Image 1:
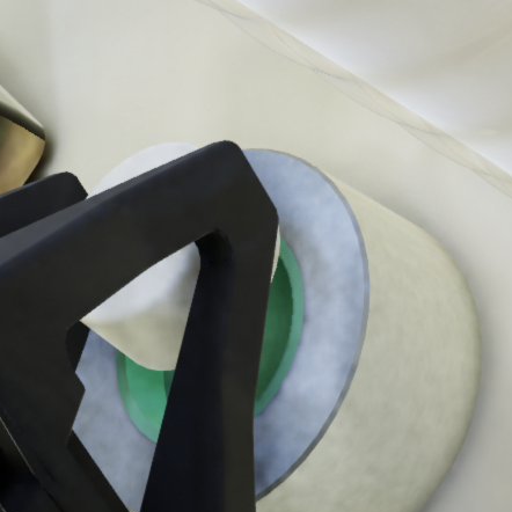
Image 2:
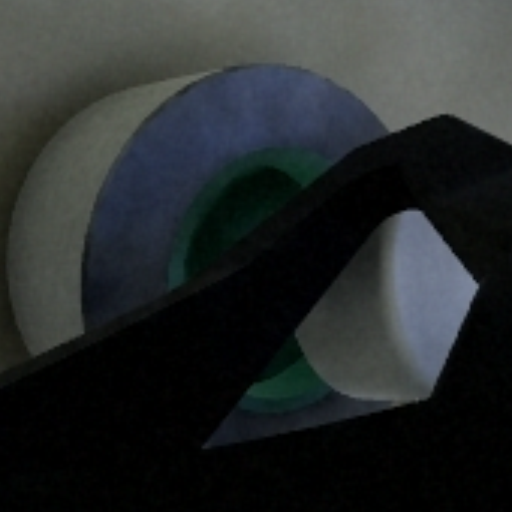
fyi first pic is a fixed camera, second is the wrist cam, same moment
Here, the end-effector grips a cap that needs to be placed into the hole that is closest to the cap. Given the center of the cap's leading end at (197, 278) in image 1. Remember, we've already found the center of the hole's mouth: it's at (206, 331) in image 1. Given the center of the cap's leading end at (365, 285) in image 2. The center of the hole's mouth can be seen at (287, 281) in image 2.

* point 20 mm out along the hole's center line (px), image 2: (393, 296)
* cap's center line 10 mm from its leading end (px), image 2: (427, 280)
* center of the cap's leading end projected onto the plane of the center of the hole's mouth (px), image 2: (325, 280)
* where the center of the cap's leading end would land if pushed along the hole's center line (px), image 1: (233, 296)
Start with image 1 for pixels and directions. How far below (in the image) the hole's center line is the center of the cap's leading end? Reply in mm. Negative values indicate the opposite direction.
-6.5
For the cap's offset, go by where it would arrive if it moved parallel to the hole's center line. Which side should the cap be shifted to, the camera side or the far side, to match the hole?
The far side, 1.9 mm.
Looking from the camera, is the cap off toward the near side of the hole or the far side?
Near side
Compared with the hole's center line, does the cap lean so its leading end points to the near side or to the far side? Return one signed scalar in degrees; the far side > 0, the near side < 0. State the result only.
-6
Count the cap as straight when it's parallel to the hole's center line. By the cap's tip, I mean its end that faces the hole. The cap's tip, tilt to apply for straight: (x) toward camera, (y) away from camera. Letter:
y
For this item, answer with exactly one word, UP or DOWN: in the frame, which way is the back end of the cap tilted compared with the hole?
UP
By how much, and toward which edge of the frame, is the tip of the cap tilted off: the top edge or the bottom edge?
10° toward the bottom edge
